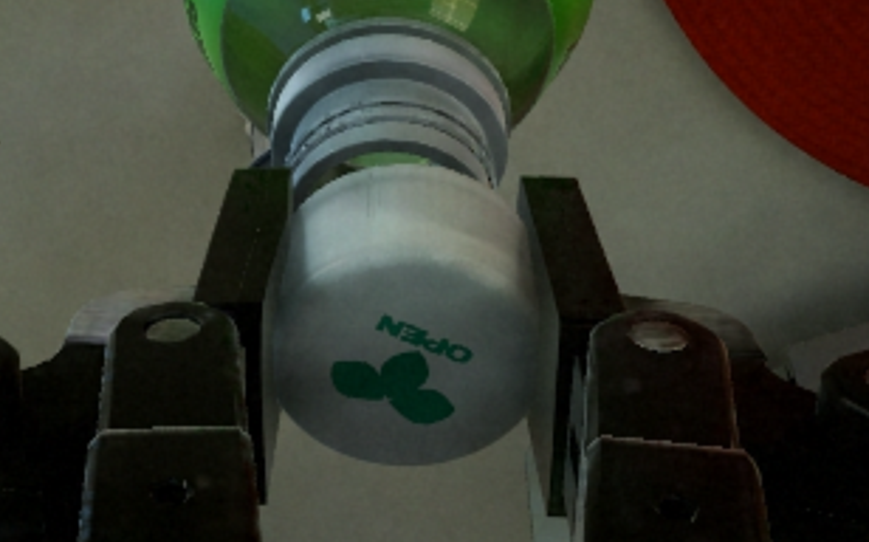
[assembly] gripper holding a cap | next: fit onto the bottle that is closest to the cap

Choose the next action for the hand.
Tilt the cap's tail end 6° further from the camera, pivoting on its leading end. Shift the cap 1.9 mm to the left and 3.7 mm further from the camera. Then guide it straight on.
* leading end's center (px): (404, 268)
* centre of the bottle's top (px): (388, 220)
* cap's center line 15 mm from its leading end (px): (406, 354)
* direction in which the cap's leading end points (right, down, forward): [0.03, -0.52, 0.85]
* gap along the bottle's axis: 12.5 mm
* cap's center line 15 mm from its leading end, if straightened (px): (406, 366)
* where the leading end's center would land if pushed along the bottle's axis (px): (403, 196)
